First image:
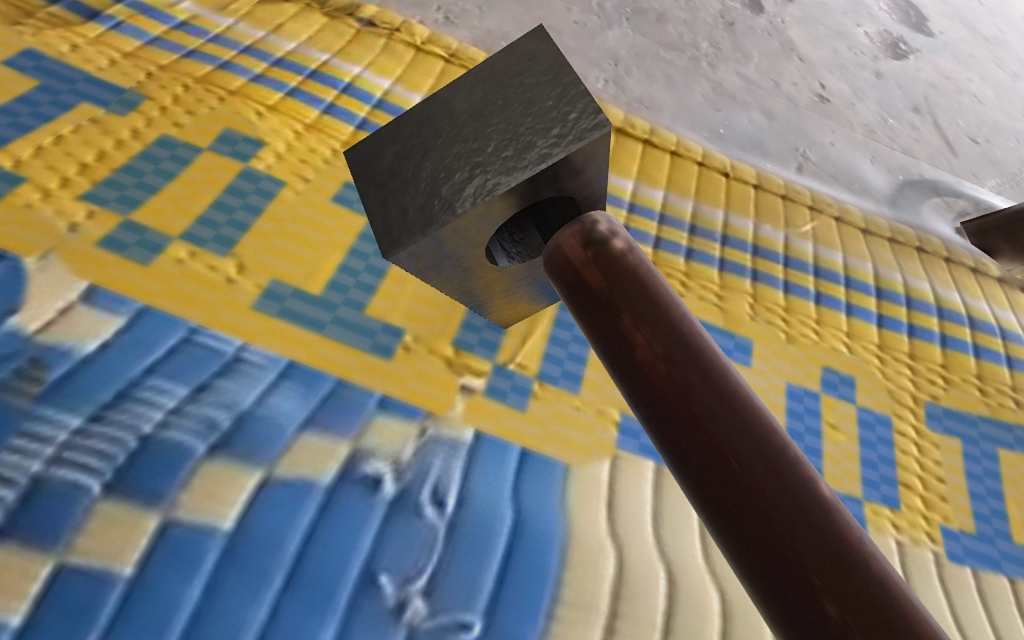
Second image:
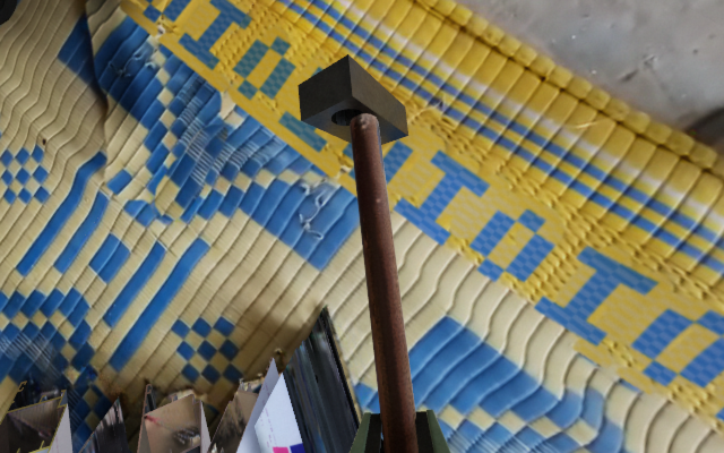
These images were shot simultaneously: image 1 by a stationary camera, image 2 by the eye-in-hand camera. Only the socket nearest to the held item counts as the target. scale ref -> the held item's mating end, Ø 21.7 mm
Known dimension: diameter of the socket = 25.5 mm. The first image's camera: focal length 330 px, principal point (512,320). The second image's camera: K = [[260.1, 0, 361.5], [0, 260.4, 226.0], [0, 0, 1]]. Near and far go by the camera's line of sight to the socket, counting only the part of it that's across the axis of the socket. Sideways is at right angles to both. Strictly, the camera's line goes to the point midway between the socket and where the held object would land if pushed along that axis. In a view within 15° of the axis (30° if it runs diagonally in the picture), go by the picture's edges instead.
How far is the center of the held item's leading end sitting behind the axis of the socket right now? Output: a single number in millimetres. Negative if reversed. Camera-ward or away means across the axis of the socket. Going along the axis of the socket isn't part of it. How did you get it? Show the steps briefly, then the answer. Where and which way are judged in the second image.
The second image: leading end at (363,121), socket at (348,118)
The first image: leading end at (575,241), socket at (534,235)
Let g be the gap along the axis, d the offset away from the second image's camera, and s the offset to the right in the second image
s ≈ 11.2 mm
In the second image it looks 3.5 mm out along the axis: 0.89 g + 0.45 d - 0.01 s = 3.5
In the first image it looks 8.4 mm across the axis (right is positive): -0.58 d + 0.81 s = 8.4
Solving: g = 3.5 mm, d = 1.2 mm
Final answer: 1.2

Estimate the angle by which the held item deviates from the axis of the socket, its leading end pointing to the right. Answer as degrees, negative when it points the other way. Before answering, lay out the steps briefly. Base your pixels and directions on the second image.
Leading end at (363,121)
50 mm back along its center line: (371,184)
If it were straight, that would be at (370,186)
The difference has a component of 0.7 px to the right
At about 1.37 px/mm, that's 0.7 / 1.37 = 0.5 mm
Its tail end leans asin(0.5 / 50) = 1° that way, so its leading end points to the left
Final answer: -1

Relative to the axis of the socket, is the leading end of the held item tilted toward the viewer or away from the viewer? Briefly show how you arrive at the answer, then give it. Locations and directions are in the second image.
If it were straight, the held item would be seen about 64° from end-on
It's seen about 58° from end-on
Its tail end leans 64 - 58 = 6° toward the viewer, so its leading end points away from the viewer
Final answer: Away
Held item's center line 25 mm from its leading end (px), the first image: (632,321)
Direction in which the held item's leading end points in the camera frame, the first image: [-0.45, -0.82, 0.35]
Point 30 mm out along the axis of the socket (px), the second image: (352,156)
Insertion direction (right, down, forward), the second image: [-0.10, -0.99, 0.07]
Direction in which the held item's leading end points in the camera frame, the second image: [-0.11, -0.98, 0.18]
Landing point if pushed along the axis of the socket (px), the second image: (363,117)
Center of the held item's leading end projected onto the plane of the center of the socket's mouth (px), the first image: (569,230)
